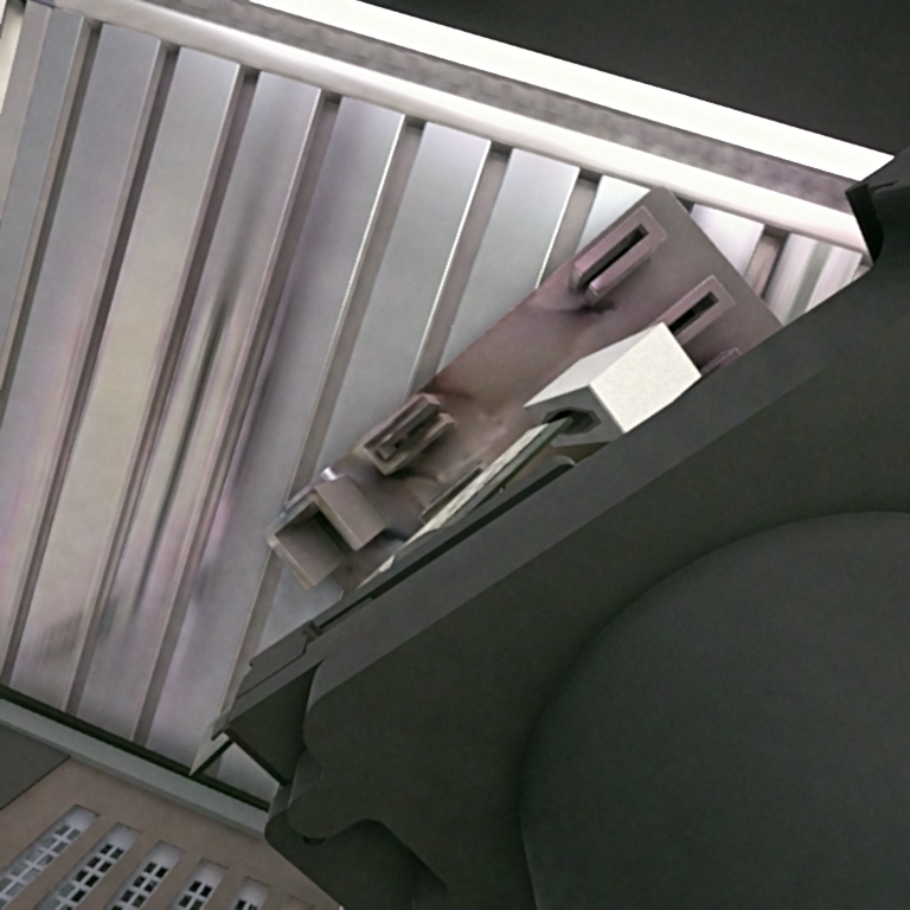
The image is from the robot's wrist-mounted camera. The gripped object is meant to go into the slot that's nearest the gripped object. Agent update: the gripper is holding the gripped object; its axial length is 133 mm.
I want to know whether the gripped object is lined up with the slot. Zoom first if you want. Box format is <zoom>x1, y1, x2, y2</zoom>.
<zoom>400, 310, 640, 550</zoom>
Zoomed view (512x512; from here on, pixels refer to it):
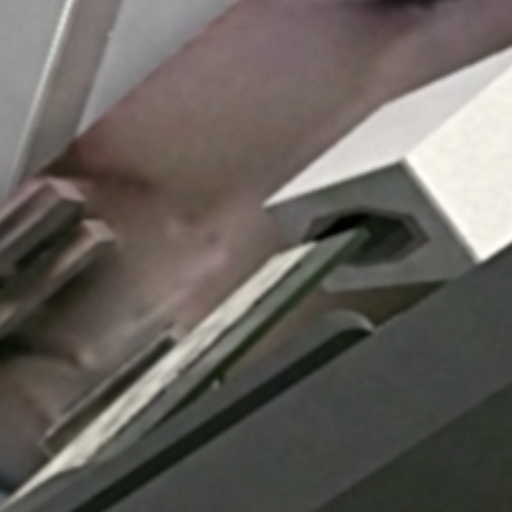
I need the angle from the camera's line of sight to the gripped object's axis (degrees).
64°
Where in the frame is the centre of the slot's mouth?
(357, 238)
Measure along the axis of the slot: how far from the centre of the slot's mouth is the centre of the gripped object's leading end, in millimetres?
10.3 mm
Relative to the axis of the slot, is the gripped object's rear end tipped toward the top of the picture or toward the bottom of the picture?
Down
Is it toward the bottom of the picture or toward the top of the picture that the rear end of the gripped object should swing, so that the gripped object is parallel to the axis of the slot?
Up
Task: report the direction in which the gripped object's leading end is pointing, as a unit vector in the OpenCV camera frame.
[0.71, -0.64, 0.29]
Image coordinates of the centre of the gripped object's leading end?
(315, 247)
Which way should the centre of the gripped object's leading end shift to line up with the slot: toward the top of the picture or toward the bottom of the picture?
Down
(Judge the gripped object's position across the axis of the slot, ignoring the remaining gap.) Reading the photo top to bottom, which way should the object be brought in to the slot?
Toward the bottom
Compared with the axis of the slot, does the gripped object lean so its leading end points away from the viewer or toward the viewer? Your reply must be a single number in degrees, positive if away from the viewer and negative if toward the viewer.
6
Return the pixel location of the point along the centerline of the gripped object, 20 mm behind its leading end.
(224, 332)
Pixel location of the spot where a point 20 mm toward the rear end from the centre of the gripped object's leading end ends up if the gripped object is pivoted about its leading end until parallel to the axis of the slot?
(217, 330)
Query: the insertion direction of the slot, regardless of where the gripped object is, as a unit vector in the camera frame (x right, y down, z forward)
[0.76, -0.62, 0.18]
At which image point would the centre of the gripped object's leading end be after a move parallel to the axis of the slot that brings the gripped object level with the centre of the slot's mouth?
(364, 206)
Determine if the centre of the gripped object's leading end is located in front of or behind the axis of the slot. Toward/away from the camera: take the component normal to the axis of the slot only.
In front
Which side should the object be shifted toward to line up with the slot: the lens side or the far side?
the far side
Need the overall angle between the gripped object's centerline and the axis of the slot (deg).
7°
